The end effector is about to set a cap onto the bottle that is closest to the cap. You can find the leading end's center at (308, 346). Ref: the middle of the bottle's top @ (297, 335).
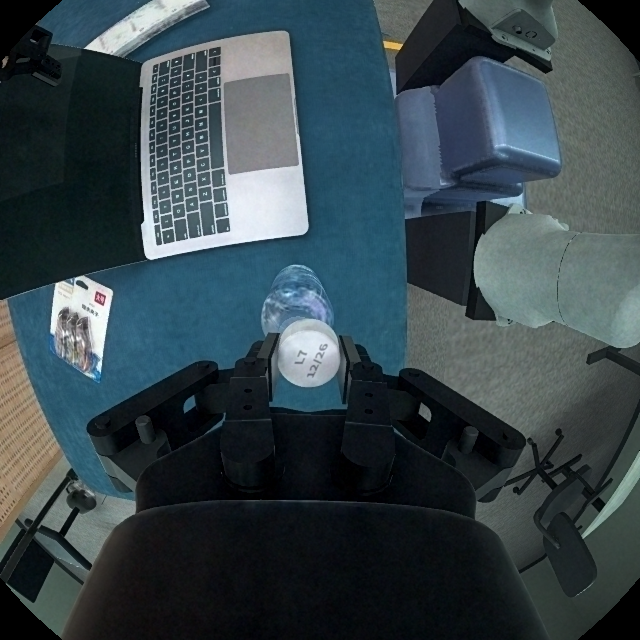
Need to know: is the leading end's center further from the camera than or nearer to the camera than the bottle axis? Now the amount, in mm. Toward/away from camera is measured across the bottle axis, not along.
4.1 mm nearer

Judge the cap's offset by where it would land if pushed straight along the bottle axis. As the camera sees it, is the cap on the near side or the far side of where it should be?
the near side

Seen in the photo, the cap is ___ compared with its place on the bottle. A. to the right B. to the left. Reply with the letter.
A

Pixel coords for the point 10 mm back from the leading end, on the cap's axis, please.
(308, 354)

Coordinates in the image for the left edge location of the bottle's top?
(277, 337)

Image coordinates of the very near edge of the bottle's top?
(295, 316)

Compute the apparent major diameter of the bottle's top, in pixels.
40

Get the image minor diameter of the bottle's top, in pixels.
37

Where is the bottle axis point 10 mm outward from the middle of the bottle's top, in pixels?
(298, 340)

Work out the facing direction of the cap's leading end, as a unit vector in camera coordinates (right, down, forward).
[-0.03, -0.31, 0.95]

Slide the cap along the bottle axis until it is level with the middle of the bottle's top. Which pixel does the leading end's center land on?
(306, 328)
